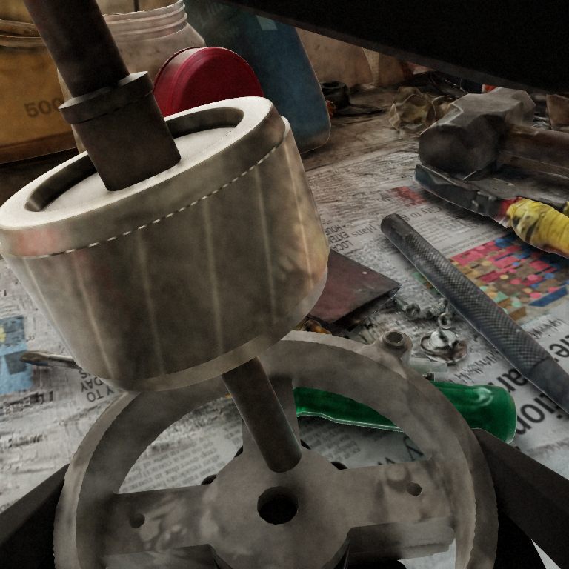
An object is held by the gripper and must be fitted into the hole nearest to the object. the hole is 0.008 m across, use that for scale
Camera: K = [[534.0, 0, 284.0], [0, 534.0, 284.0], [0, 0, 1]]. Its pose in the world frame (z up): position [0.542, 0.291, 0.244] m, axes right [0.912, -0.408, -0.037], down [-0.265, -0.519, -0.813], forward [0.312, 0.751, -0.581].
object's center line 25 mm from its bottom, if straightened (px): [279, 370]
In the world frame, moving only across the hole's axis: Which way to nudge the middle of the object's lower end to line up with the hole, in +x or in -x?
-x
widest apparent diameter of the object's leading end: 38 px
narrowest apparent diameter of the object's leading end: 27 px
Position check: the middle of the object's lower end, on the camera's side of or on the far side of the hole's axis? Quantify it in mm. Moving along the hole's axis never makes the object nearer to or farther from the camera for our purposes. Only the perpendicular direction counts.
7.9 mm to the far side
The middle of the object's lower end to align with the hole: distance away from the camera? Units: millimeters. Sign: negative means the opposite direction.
-7.9
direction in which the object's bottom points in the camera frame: [0.32, 0.81, 0.49]
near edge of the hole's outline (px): [278, 524]
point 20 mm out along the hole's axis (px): [272, 440]
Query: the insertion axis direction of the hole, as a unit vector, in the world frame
[0.00, 0.00, -1.00]
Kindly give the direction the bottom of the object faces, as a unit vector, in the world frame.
[0.23, -0.19, -0.95]
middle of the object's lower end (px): [284, 457]
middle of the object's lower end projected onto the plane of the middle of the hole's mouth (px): [284, 470]
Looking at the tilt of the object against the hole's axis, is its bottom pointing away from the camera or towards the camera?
towards
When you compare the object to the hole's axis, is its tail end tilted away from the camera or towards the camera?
away
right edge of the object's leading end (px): [301, 451]
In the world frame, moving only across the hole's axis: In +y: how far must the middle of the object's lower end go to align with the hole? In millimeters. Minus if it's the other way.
-6.7
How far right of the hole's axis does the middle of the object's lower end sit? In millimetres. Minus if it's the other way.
2.0
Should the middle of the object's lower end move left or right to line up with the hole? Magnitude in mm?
2.0 mm left
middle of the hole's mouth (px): [277, 504]
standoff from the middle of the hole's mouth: 4.5 mm
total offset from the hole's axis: 8.1 mm
